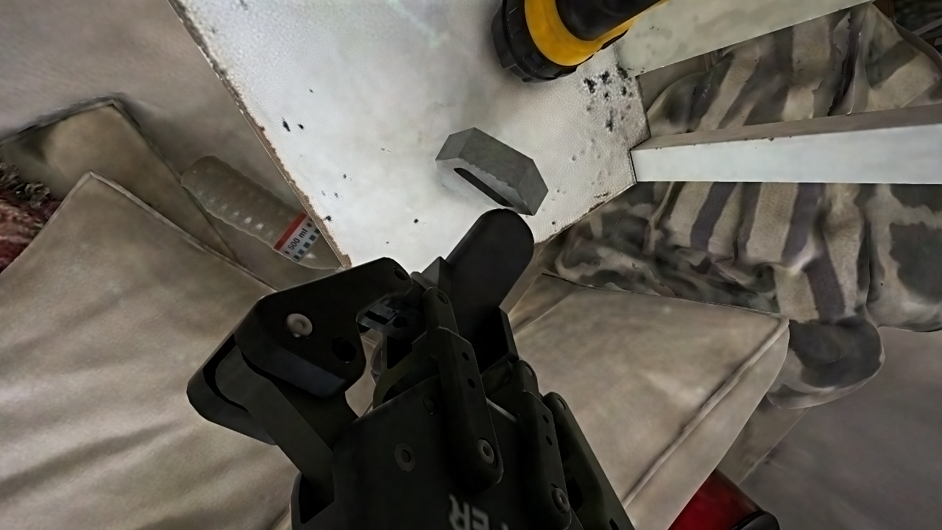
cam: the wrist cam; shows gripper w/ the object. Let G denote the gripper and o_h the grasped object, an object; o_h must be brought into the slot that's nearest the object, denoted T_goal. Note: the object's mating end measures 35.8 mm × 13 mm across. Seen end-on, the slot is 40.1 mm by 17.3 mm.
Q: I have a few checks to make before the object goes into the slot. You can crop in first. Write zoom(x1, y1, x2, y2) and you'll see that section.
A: zoom(400, 140, 610, 350)
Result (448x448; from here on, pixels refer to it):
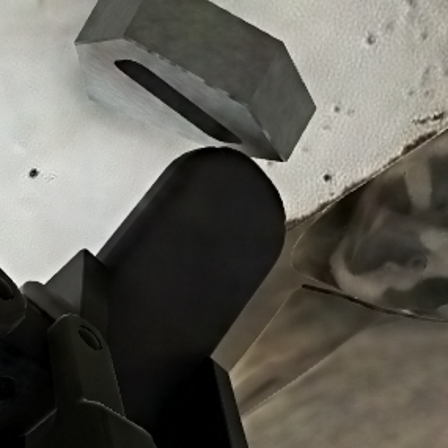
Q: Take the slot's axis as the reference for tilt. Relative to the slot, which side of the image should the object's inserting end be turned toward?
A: Left
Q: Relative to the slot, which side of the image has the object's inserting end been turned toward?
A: Right
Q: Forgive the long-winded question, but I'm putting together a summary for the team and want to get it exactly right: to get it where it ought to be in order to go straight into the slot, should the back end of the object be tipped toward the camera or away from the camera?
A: Away
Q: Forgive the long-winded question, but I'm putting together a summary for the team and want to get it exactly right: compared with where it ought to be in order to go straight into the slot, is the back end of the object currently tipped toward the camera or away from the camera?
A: Toward
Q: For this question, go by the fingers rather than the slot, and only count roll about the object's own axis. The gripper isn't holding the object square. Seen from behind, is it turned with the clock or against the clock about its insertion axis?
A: It's turned with the clock.
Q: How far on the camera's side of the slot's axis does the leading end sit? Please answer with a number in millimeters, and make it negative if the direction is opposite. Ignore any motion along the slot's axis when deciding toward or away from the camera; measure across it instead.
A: 1
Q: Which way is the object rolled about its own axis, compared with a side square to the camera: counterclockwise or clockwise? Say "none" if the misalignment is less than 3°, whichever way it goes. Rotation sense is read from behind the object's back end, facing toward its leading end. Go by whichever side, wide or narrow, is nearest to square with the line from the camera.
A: Clockwise
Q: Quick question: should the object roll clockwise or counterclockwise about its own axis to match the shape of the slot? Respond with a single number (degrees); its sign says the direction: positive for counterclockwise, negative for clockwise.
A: -3.9
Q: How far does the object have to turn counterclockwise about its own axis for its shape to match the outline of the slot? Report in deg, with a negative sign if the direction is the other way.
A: -3.9
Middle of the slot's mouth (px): (179, 103)
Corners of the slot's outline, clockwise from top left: (107, 61), (135, 58), (249, 145), (215, 141)
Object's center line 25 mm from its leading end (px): (201, 243)
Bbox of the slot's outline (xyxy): [107, 58, 249, 145]
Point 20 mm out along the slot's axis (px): (142, 169)
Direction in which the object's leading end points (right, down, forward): [0.59, -0.76, 0.27]
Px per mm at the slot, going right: 3.8
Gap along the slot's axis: 6 mm
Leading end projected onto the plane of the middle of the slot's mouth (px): (267, 151)
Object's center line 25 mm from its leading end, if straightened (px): (209, 254)
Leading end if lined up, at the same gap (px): (167, 124)
